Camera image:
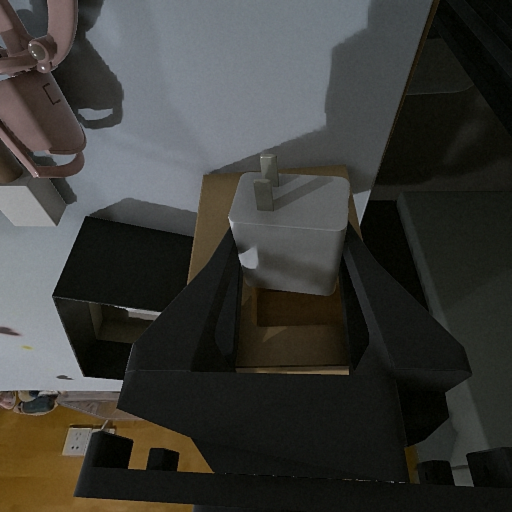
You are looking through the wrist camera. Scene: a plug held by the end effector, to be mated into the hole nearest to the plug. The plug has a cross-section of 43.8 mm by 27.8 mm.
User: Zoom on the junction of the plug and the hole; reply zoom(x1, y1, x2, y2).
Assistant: zoom(190, 100, 440, 350)
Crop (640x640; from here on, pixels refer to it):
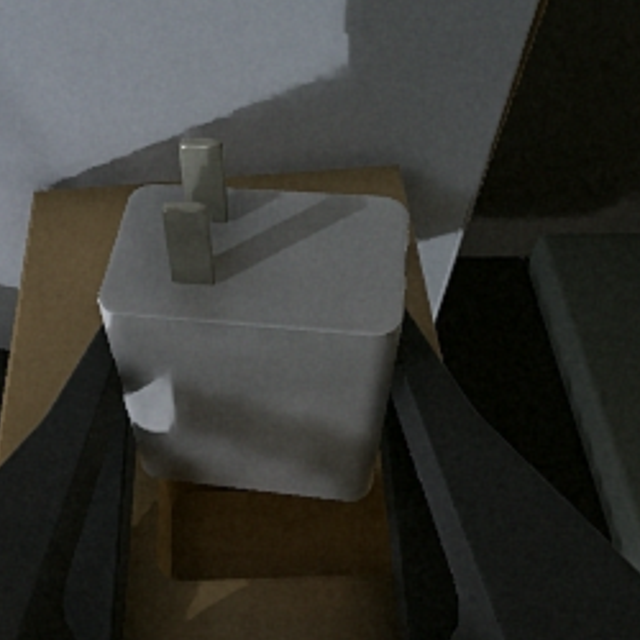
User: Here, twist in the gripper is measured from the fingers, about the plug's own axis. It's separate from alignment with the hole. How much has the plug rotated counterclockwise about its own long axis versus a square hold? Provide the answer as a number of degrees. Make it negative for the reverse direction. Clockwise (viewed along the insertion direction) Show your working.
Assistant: Across its leading end, its midline runs from x=151, y=417 to x=375, y=441
Square in the fingers, that would run from x=149, y=430 to x=374, y=426
So it's rolled about 8° clockwise
Answer: -8
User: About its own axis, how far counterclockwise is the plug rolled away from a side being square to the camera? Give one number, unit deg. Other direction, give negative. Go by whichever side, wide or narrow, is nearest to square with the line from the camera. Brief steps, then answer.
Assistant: Across its leading end, its midline runs from x=151, y=417 to x=375, y=441
Square to the camera, that would run from x=149, y=431 to x=374, y=425
So it's rolled about 9° clockwise
Answer: -9
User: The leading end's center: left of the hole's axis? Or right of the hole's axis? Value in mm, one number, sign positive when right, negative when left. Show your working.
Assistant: Leading end at x=260, y=428, hole at x=283, y=499
Gap along the axis ≈ 1.4 mm
Pushed straight in, it lands at x=260, y=432
Its miss has a component of 22.6 px left
Scale that way ≈ 5.25 px/mm
Offset = 22.6 / 5.25 = 4.3 mm
Answer: -4.3
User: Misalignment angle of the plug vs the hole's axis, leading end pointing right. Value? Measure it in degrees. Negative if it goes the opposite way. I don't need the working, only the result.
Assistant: 0
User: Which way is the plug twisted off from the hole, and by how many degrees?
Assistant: Clockwise, 11°
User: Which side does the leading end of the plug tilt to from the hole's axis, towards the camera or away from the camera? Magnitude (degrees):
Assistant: 1° away
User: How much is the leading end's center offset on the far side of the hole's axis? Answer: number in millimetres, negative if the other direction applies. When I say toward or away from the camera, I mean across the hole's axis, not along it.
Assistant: 14.8
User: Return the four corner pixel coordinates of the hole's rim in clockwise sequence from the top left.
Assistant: x=159, y=435, x=400, y=423, x=426, y=573, x=156, y=582
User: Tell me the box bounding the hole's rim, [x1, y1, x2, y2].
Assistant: [156, 423, 426, 582]
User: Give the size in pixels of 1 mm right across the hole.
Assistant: 5.4
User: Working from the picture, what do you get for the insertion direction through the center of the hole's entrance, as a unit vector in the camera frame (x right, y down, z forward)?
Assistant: [0.10, 0.58, 0.81]
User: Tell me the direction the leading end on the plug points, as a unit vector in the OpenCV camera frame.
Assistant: [0.10, 0.56, 0.82]
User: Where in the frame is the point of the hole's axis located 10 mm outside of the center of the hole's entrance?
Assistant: x=284, y=472
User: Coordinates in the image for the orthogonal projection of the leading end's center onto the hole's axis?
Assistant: x=283, y=495
